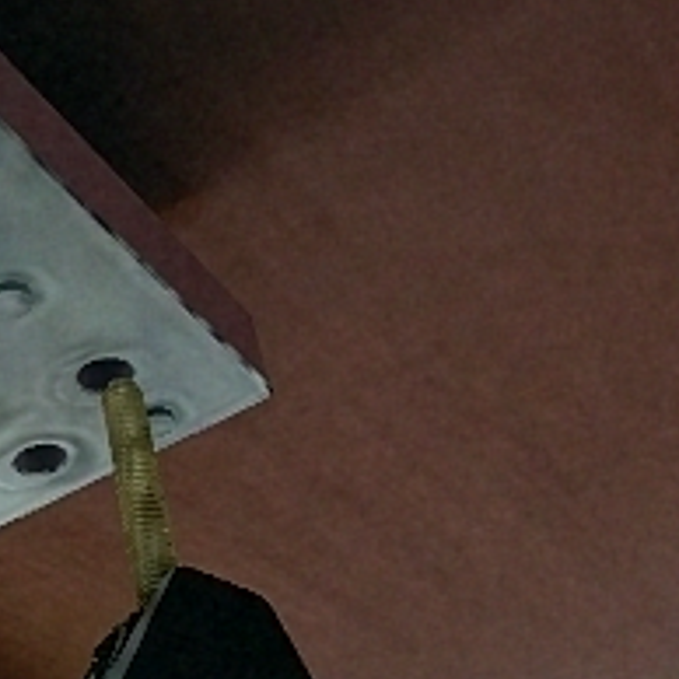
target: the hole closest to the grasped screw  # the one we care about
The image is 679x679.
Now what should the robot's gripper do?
Shift the grasped screw 1.6 mm to the left and 2.5 mm away from the viewer. Then push it straight in.
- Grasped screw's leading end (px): (120, 387)
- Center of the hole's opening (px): (104, 376)
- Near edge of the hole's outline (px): (101, 360)
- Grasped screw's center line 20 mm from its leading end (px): (149, 540)
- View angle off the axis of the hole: 54°
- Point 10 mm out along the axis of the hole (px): (117, 447)
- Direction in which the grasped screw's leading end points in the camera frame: [-0.20, -0.72, 0.67]
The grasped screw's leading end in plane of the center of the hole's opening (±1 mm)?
No
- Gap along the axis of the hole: 3.7 mm
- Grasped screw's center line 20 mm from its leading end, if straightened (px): (149, 541)
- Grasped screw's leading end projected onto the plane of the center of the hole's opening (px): (115, 361)
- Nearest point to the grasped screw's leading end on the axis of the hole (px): (109, 402)
